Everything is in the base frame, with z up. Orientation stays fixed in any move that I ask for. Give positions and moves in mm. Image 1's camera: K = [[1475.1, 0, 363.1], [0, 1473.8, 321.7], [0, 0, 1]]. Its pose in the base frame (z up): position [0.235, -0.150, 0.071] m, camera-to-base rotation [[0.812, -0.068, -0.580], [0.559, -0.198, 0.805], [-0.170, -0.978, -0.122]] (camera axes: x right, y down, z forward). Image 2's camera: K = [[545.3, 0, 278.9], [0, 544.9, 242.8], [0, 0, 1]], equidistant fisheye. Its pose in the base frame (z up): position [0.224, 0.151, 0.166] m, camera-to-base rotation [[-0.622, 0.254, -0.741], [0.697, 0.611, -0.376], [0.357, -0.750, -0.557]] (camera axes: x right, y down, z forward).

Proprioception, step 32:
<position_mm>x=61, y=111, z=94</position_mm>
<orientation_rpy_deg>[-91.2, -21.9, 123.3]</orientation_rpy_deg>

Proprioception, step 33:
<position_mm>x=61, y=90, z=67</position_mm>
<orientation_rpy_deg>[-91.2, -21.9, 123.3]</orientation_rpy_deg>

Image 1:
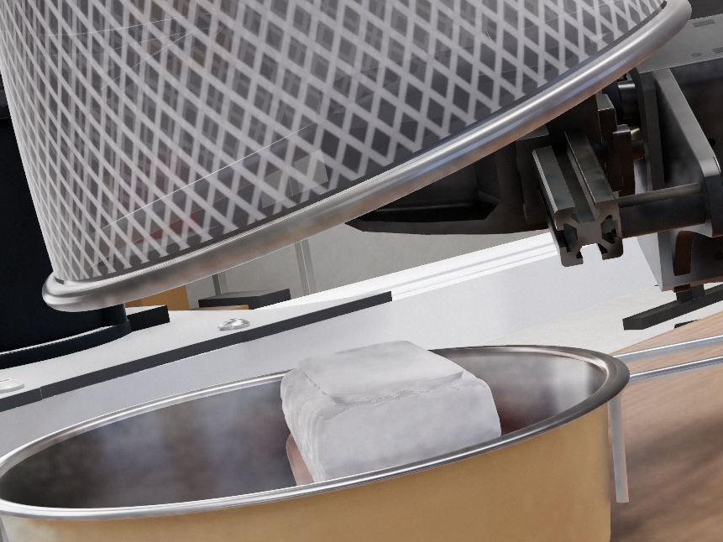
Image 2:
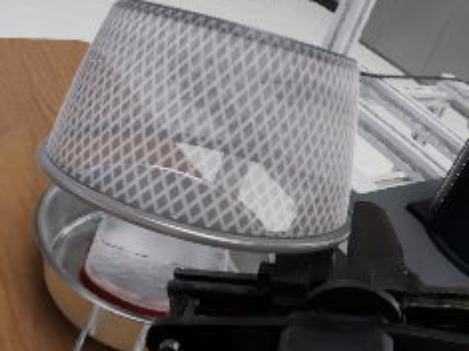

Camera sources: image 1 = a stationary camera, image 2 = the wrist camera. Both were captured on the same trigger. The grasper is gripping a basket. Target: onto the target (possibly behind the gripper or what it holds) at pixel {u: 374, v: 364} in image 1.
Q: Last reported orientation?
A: [-91.2, -21.9, 123.3]

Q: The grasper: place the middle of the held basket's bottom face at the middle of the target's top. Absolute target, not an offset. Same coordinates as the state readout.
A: x=60, y=84, z=35

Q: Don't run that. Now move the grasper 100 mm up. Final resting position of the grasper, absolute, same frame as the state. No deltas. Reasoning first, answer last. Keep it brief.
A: Now at x=61, y=90, z=67
Move by x=0, y=0, z=100
x: 61 + 0 = 61
y: 90 + 0 = 90
z: 67 + 100 = 167
=> x=61, y=90, z=167
